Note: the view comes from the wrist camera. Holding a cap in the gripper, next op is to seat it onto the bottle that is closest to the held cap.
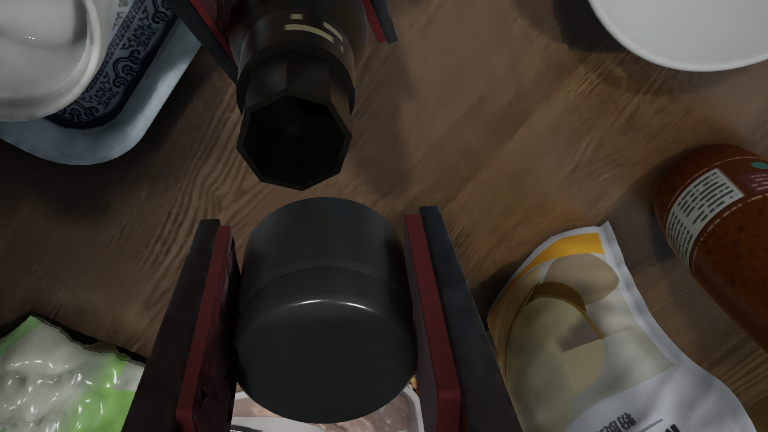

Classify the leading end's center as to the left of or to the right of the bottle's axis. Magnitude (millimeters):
7 mm right
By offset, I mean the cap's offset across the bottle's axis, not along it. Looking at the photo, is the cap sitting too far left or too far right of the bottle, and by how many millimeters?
Too far right, 7 mm
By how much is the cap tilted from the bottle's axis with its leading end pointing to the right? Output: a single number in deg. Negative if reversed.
1
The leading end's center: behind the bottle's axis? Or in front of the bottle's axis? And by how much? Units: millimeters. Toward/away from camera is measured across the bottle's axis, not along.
10 mm behind
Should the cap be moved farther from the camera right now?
No
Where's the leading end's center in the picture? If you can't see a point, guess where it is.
(325, 264)
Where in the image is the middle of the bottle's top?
(294, 142)
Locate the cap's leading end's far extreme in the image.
(323, 322)
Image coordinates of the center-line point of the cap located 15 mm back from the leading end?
(325, 317)
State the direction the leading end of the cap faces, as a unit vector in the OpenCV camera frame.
[-0.08, -0.57, 0.82]
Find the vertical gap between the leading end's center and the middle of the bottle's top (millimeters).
30
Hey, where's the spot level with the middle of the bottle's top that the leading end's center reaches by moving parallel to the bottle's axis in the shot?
(322, 182)
